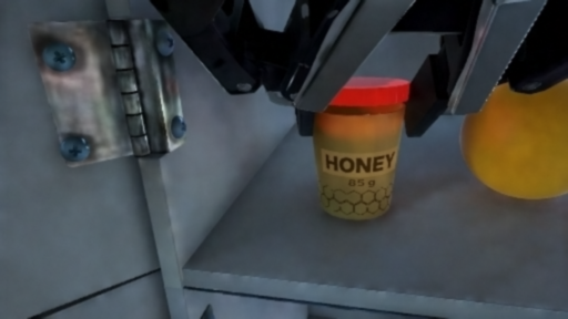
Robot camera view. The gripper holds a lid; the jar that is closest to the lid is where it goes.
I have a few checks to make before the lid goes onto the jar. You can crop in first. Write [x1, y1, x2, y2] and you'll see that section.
[260, 0, 430, 170]
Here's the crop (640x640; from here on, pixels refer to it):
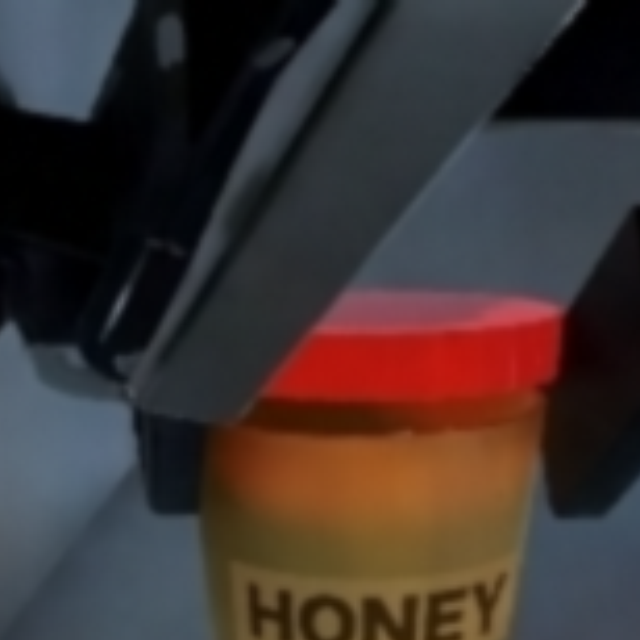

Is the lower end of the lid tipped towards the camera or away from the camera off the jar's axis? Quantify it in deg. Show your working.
If it were straight, the lid would be seen about 80° from end-on
It's seen about 81° from end-on
Its top leans 81 - 80 = 1° away from the camera, so its lower end points towards the camera
Answer: 1° towards

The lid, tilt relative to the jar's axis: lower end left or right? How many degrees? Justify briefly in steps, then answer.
Lower end at (362, 368)
10 mm back along its center line: (365, 291)
If it were straight, that would be at (363, 291)
The difference has a component of 1.4 px right
At about 7.83 px/mm, that's 1.4 / 7.83 = 0.2 mm
Its top leans asin(0.2 / 10) = 1° that way, so its lower end points left
Answer: 1° left
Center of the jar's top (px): (361, 396)
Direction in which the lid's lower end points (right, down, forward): [0.03, 0.95, 0.32]
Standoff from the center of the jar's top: 2.1 mm
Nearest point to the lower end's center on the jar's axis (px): (361, 379)
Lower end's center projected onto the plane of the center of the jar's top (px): (361, 384)
